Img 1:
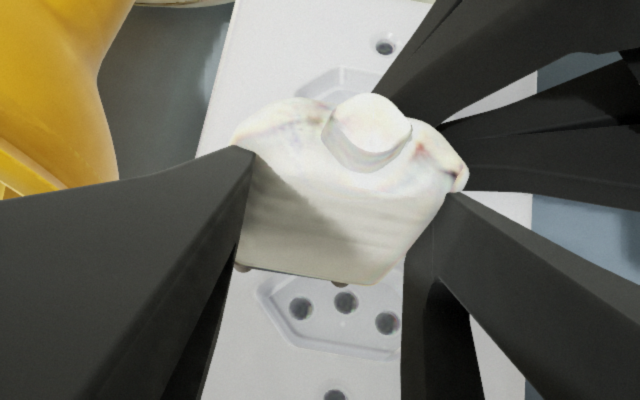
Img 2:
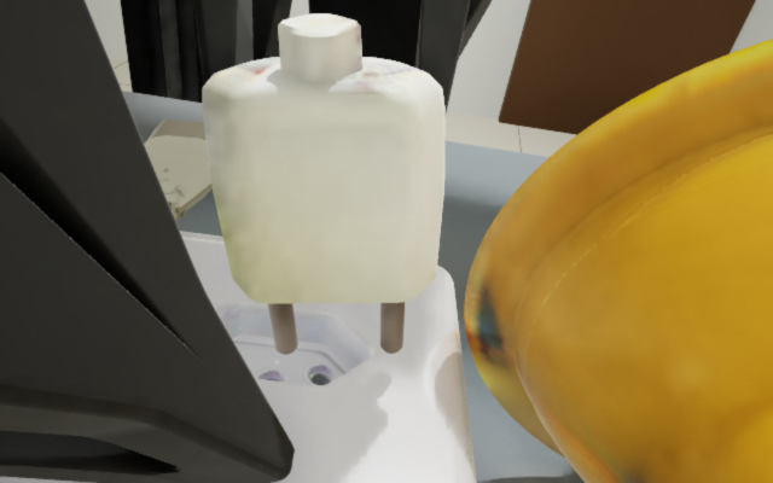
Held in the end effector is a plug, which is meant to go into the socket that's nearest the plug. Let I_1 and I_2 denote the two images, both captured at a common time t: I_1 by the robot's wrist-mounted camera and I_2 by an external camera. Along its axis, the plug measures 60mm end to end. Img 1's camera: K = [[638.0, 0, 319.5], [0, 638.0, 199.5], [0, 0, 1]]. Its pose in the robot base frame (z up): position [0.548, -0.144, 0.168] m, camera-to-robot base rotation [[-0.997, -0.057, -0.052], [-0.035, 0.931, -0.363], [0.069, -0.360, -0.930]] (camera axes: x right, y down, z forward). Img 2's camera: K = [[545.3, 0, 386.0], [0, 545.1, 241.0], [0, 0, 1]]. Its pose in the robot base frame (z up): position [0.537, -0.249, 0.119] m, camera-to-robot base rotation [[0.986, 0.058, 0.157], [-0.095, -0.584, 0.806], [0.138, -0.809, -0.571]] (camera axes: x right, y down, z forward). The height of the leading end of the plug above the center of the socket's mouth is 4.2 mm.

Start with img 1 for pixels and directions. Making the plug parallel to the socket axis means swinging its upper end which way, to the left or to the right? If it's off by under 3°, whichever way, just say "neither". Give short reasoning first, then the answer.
Bottom at (291, 271)
50 mm back along its center line: (352, 159)
If it were straight, that would be at (301, 173)
The difference has a component of 50.7 px to the right
At about 7.65 px/mm, that's 50.7 / 7.65 = 6.6 mm
Its upper end leans asin(6.6 / 50) = 8° that way, so its bottom points to the left
Answer: left

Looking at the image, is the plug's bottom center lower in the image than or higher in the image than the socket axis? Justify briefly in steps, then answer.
Bottom at (291, 271), socket at (347, 307)
Gap along the axis ≈ 4.2 mm
Pushed straight in, it lands at (290, 277)
Its miss has a component of 29.2 px toward the top of the picture
Scale that way ≈ 4.76 px/mm
Offset = 29.2 / 4.76 = 6.1 mm
Answer: higher

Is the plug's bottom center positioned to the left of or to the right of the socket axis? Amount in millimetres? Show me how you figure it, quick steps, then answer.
Bottom at (291, 271), socket at (347, 307)
Gap along the axis ≈ 4.2 mm
Pushed straight in, it lands at (290, 277)
Its miss has a component of 56.8 px to the left
Scale that way ≈ 4.82 px/mm
Offset = 56.8 / 4.82 = 11.8 mm
Answer: left, 11.8 mm

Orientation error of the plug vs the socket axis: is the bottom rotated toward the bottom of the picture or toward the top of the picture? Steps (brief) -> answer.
Bottom at (291, 271)
50 mm back along its center line: (352, 159)
If it were straight, that would be at (301, 173)
The difference has a component of 16.5 px toward the top of the picture
At about 7.01 px/mm, that's 16.5 / 7.01 = 2.4 mm
Its upper end leans asin(2.4 / 50) = 3° that way, so its bottom points toward the bottom of the picture
Answer: down

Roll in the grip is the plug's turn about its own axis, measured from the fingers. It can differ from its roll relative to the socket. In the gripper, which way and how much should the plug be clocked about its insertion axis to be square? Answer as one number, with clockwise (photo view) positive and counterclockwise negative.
3°

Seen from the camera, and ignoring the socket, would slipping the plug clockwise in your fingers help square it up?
Yes

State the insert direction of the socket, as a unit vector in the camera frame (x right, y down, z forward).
[-0.07, 0.36, 0.93]

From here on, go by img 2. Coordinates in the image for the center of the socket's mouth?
(276, 340)

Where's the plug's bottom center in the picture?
(339, 348)

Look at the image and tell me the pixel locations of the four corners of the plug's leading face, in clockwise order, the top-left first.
(278, 340), (401, 339), (402, 357), (275, 358)

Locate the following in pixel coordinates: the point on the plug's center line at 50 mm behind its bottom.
(324, 101)

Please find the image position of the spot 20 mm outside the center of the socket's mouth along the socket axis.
(279, 261)

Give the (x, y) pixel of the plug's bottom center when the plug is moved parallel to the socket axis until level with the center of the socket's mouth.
(337, 363)
